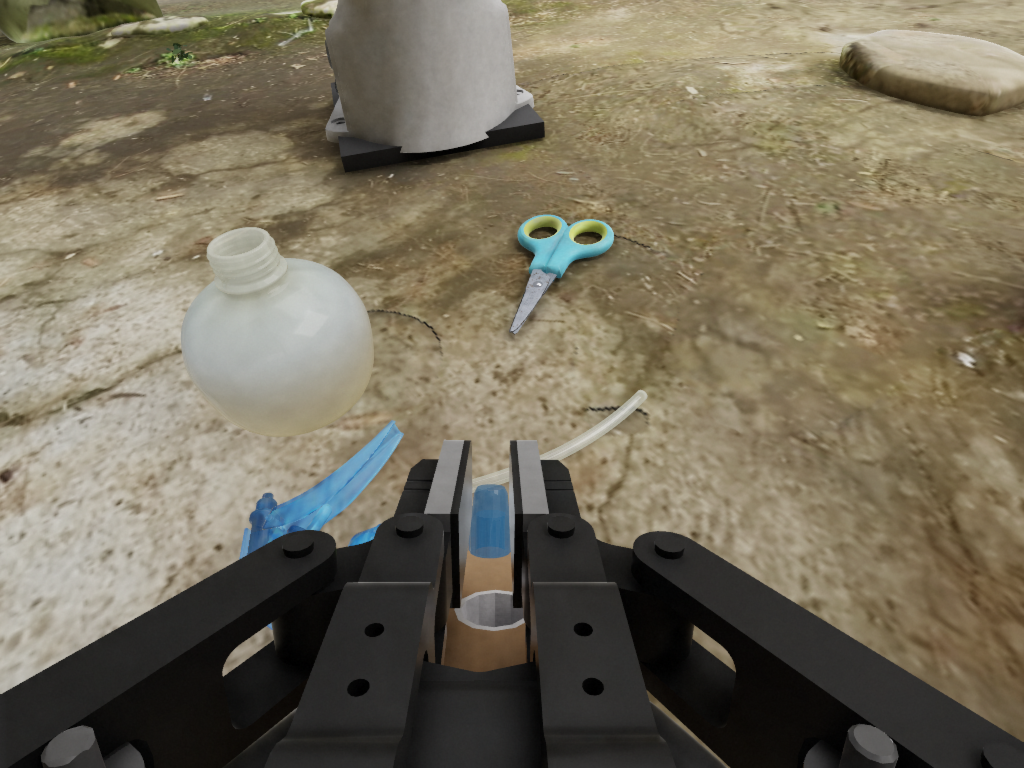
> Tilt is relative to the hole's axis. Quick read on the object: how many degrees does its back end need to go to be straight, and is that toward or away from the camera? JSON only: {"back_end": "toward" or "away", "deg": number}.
{"back_end": "toward", "deg": 4}
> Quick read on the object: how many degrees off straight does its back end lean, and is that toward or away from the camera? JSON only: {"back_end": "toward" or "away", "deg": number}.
{"back_end": "away", "deg": 4}
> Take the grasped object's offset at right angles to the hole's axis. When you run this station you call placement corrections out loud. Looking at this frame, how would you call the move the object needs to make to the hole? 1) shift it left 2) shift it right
2
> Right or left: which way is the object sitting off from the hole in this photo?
left
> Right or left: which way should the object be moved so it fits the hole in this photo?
right
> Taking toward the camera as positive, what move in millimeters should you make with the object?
3.9 mm
